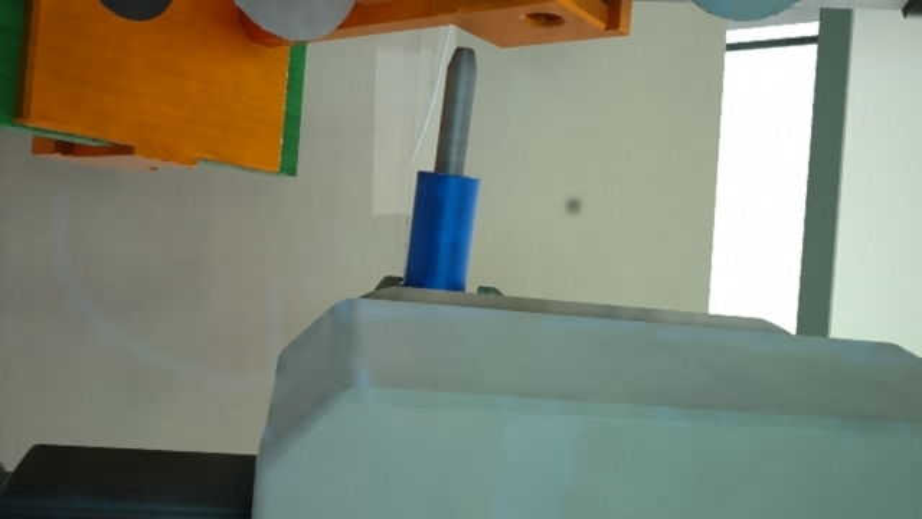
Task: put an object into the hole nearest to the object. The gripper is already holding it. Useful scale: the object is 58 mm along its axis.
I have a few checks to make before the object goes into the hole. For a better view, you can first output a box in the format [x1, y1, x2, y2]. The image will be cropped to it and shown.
[330, 0, 620, 290]
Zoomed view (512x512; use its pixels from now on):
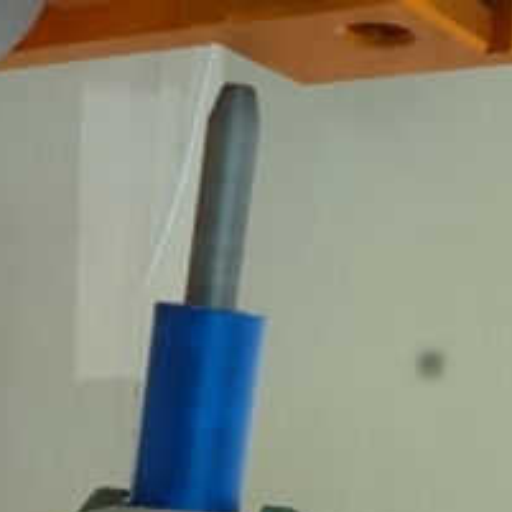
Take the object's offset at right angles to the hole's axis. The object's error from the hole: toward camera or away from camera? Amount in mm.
Away from camera, 12.0 mm.
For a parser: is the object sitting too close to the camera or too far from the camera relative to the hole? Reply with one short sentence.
It is too far from the camera.
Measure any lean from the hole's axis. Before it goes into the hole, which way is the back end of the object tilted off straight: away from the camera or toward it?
The back end is tilted 7° away from the camera.
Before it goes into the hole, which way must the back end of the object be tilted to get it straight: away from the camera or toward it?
The back end must be tilted 7° toward the camera.
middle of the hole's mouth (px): (377, 34)
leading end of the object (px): (239, 85)
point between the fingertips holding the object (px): (179, 509)
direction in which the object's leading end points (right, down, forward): [0.13, -0.98, -0.12]
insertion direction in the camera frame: [0.09, -1.00, 0.00]
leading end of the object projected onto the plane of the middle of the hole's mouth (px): (242, 54)
